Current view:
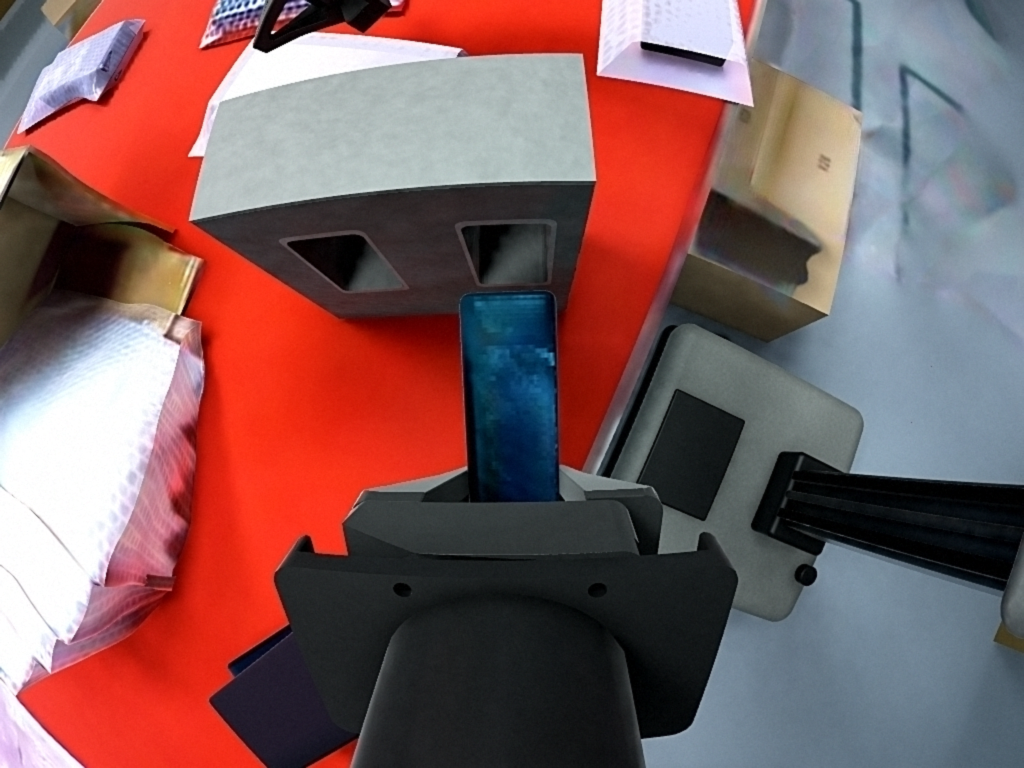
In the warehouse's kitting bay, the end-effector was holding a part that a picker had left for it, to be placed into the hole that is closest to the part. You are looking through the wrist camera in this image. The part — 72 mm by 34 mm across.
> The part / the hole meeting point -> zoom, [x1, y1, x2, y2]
[280, 200, 740, 660]
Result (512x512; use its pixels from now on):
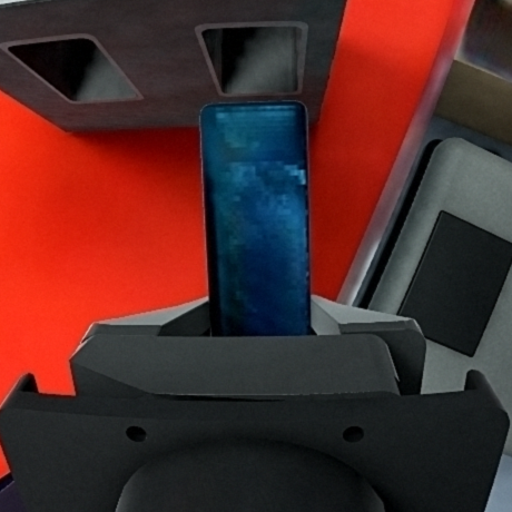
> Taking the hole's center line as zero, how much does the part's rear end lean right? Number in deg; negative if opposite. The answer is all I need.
1.2
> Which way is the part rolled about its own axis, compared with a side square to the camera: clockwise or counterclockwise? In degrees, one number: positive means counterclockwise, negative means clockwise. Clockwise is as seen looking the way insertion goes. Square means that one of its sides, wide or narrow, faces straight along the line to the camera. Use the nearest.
2.1
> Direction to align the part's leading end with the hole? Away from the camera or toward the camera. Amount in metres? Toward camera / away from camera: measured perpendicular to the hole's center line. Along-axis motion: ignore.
Away, 0.0126 m
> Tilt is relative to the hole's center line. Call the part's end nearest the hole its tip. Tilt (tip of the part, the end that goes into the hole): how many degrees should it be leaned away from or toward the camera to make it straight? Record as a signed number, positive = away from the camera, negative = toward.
15.4°
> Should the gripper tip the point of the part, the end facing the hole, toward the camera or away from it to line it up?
Away from it
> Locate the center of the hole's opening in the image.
[256, 65]
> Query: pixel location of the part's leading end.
[256, 104]
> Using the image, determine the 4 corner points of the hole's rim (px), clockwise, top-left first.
[199, 29], [302, 25], [297, 92], [222, 94]
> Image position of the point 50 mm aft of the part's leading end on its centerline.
[261, 236]
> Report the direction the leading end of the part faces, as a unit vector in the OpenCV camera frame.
[-0.03, -0.99, -0.15]
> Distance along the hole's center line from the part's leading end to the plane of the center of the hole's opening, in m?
0.0206 m
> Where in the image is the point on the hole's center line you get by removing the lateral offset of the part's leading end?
[256, 113]
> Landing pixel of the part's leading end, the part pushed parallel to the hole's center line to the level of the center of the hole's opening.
[256, 53]
